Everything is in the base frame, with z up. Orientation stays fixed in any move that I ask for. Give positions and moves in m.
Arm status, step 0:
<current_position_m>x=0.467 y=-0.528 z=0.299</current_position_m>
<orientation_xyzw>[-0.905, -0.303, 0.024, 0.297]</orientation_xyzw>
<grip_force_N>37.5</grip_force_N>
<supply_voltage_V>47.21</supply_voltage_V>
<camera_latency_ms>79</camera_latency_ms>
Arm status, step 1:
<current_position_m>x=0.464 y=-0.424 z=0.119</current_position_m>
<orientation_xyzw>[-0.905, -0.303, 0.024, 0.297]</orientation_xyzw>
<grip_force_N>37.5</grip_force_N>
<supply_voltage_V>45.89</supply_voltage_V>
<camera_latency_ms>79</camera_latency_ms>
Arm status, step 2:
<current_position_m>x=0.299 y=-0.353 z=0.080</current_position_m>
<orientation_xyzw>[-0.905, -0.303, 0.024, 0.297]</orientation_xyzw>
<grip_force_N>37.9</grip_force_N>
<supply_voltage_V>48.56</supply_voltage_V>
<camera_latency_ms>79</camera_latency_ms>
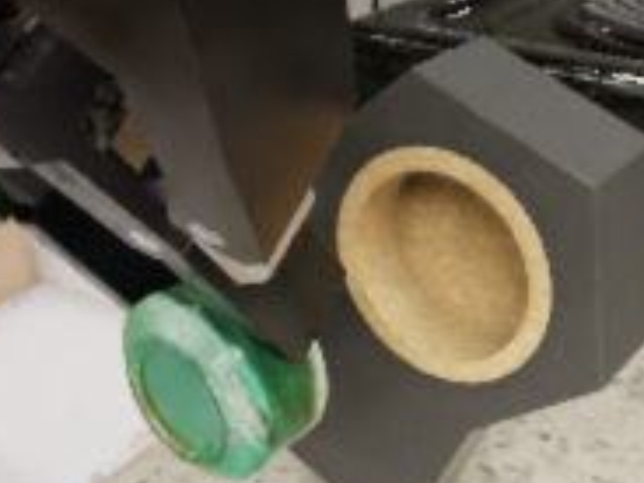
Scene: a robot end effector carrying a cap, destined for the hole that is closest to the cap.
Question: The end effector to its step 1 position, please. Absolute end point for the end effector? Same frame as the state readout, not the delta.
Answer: x=0.464 y=-0.424 z=0.119
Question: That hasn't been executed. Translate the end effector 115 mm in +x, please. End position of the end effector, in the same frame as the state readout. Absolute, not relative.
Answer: x=0.414 y=-0.353 z=0.080
